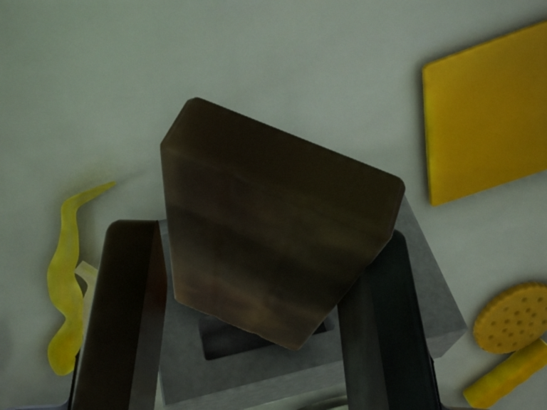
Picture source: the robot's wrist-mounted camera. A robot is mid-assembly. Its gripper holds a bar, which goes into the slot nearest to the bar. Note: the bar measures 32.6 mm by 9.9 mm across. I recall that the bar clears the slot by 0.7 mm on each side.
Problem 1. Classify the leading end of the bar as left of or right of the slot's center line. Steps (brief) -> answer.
Leading end at [242, 308], slot at [266, 324]
Gap along the axis ≈ 7.1 mm
Pushed straight in, it lands at [243, 319]
Its miss has a component of 22.9 px left
Scale that way ≈ 3.92 px/mm
Offset = 22.9 / 3.92 = 5.8 mm
Final answer: left
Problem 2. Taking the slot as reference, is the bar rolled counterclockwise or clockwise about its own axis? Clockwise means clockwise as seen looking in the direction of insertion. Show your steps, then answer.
Across its leading end, its midline runs from [182, 283] to [304, 334]
Matched to the slot, that would run from [176, 322] to [305, 295]
So it's rolled about 35° clockwise
Final answer: clockwise
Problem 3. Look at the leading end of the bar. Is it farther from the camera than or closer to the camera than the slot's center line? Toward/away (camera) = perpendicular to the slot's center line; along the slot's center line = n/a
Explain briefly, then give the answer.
Leading end at [242, 308], slot at [266, 324]
Gap along the axis ≈ 7.1 mm
Pushed straight in, it lands at [243, 319]
Its miss has a component of 5.2 px farther from the camera
Scale that way ≈ 3.76 px/mm
Offset = 5.2 / 3.76 = 1.4 mm
Final answer: farther
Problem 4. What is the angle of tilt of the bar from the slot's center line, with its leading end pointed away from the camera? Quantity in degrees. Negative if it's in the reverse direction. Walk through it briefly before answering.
If it were straight, the bar would be seen about 22° from end-on
It's seen about 17° from end-on
Its back end leans 22 - 17 = 5° closer to the camera, so its leading end points farther from the camera
Final answer: 5
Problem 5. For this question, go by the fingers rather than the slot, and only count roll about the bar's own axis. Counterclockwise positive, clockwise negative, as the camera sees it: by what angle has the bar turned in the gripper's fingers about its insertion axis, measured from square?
-21°
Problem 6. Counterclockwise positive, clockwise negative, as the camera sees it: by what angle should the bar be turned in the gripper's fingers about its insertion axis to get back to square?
21°
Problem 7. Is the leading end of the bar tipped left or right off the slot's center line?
left
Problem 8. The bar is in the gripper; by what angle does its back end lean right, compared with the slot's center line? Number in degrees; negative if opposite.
6
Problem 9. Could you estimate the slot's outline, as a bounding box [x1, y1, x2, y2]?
[196, 289, 336, 361]
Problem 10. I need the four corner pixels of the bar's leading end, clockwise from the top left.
[190, 265], [310, 316], [297, 353], [173, 301]
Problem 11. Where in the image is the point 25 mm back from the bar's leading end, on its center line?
[253, 273]
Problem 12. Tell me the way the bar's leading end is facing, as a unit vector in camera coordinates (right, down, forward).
[-0.13, 0.46, 0.88]
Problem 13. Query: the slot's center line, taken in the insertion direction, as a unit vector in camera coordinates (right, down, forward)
[-0.03, 0.54, 0.84]
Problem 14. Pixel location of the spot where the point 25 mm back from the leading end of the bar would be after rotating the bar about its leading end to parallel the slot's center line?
[239, 262]
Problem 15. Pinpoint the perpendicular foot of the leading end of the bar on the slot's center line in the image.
[266, 313]
